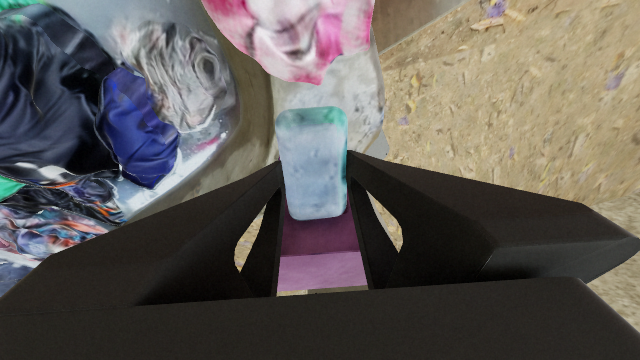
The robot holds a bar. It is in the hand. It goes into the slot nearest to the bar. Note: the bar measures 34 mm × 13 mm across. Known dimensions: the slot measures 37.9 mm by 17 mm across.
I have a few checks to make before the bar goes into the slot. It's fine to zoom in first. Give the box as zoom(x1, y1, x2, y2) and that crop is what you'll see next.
zoom(220, 50, 420, 250)
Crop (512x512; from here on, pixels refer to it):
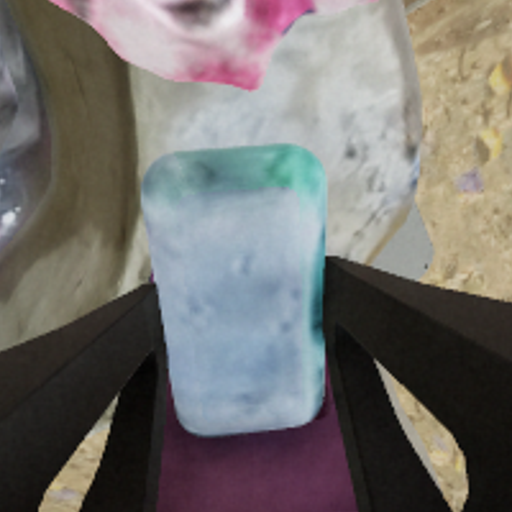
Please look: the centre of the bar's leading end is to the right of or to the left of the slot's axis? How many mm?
1 mm left
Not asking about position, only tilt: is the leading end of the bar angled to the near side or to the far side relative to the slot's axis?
near side
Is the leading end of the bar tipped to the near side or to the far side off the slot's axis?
near side
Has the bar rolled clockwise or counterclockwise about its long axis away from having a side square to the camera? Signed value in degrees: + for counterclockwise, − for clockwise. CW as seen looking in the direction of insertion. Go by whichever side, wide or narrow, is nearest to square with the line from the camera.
5
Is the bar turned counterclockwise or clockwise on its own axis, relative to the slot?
counterclockwise
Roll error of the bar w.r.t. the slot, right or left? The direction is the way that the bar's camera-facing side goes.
right
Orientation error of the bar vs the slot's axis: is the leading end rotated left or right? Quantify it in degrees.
1° right
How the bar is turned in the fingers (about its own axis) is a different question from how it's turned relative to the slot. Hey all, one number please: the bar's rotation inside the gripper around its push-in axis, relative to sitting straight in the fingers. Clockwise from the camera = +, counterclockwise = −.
-5°
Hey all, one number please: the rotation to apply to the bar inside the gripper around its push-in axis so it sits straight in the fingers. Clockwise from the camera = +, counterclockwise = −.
5°
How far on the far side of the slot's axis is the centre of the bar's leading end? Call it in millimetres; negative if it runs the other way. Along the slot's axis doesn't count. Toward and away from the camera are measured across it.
-10
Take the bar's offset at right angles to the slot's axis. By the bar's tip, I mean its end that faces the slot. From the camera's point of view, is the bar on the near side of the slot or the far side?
The near side.
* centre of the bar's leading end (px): (251, 422)
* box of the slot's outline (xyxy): [181, 372, 331, 427]
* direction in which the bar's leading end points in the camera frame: [0.05, 0.88, 0.47]
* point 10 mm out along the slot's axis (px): (255, 370)
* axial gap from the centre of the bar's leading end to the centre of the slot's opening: 2 mm
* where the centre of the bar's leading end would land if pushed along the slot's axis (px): (251, 428)
